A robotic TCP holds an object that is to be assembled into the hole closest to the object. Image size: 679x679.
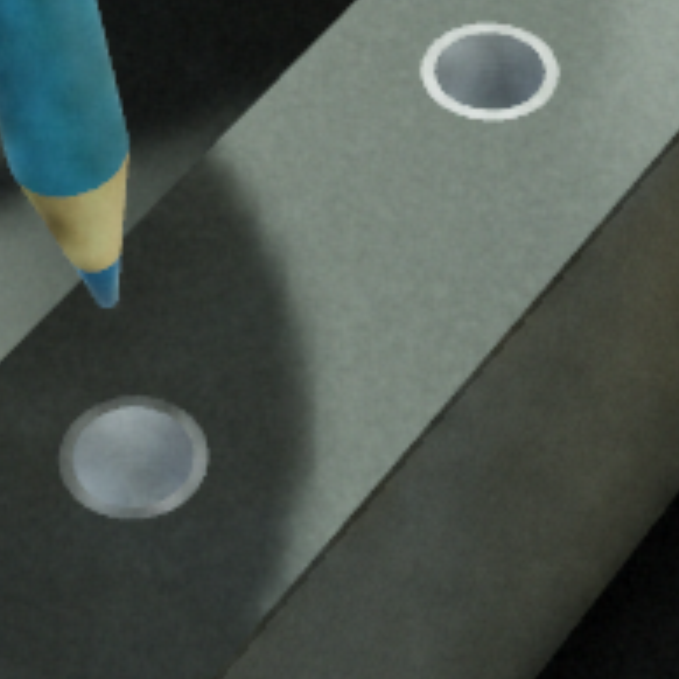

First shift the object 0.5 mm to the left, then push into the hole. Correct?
Not yet. That move goes the wrong way. Tilt the object's top 5° to the right, pivoting on its lower end. Move the object 0.5 mm to the right. Then guide it straight in.

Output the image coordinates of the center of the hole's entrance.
(133, 456)

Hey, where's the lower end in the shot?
(108, 302)

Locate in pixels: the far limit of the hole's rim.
(127, 407)

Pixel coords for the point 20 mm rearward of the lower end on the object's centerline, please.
(51, 87)

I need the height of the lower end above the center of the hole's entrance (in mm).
16.0 mm

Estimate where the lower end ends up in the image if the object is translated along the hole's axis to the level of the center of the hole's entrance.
(124, 451)
